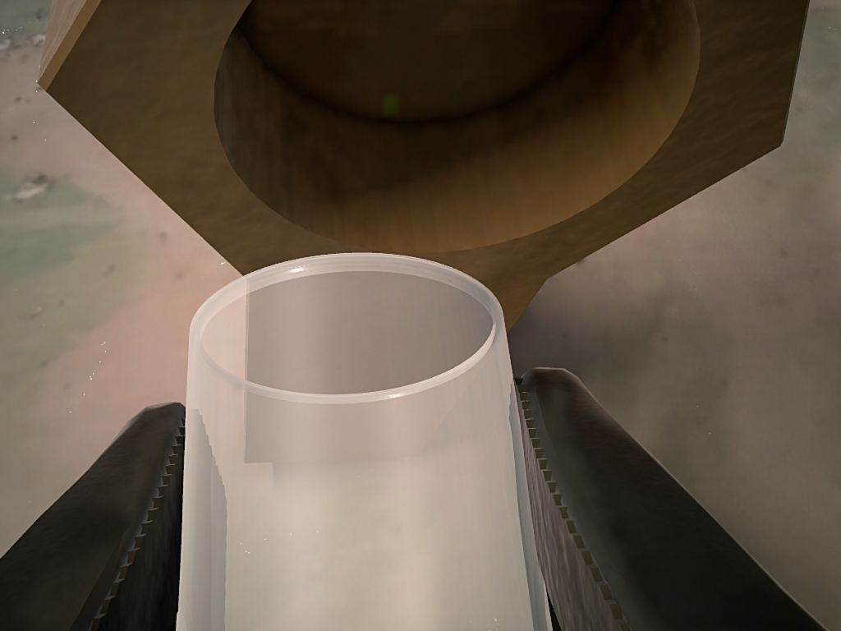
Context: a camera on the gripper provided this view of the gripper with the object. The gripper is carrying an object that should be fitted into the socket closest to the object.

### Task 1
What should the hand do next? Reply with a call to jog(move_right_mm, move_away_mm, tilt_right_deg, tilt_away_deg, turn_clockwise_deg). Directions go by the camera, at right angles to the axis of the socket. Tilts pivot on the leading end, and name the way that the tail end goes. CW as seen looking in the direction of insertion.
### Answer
jog(9.7, -17.8, 1, 0, 0)
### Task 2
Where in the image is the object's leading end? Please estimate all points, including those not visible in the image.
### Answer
(350, 337)
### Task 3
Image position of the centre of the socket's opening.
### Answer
(458, 122)
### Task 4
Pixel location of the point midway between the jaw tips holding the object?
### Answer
(358, 440)
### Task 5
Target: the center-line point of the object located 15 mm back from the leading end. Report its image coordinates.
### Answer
(360, 517)
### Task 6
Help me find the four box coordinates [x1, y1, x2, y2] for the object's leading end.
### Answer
[189, 251, 502, 397]
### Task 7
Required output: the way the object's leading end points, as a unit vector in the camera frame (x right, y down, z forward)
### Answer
[-0.09, -0.87, 0.48]
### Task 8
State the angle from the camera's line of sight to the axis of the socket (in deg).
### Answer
48
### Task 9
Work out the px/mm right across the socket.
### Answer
15.1
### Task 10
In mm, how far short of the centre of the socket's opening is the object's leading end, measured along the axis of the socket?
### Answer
6 mm
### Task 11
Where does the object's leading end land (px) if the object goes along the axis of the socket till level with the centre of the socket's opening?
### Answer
(345, 277)
